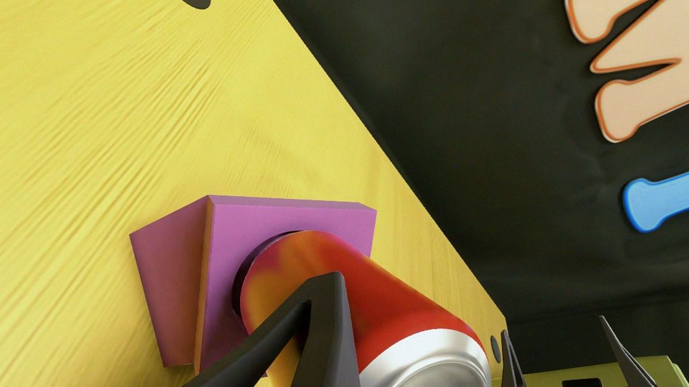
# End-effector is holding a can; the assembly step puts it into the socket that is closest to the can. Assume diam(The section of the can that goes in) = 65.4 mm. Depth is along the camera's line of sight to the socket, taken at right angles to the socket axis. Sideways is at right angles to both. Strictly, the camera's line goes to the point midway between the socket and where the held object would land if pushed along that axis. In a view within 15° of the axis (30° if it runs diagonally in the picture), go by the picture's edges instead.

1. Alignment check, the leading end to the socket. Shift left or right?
left

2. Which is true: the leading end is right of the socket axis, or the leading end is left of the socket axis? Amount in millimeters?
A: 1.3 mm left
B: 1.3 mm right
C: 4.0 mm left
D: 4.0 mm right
D

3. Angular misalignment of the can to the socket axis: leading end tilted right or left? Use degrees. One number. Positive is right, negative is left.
+0.2

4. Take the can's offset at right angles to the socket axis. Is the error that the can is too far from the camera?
No

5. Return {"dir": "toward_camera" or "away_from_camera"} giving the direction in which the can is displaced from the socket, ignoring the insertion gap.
{"dir": "toward_camera"}

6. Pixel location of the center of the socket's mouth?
(292, 288)

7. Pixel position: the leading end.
(294, 278)

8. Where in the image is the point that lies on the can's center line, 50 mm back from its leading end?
(332, 324)

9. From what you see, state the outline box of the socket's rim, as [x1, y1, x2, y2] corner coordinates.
[231, 230, 346, 343]

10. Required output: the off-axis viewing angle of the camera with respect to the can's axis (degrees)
30.5°

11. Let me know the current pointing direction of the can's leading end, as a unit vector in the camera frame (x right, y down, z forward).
[-0.44, -0.19, 0.88]

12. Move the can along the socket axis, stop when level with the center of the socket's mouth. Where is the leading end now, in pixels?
(293, 277)

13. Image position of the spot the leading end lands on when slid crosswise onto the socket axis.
(294, 289)

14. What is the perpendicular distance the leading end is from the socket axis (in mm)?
6.4 mm
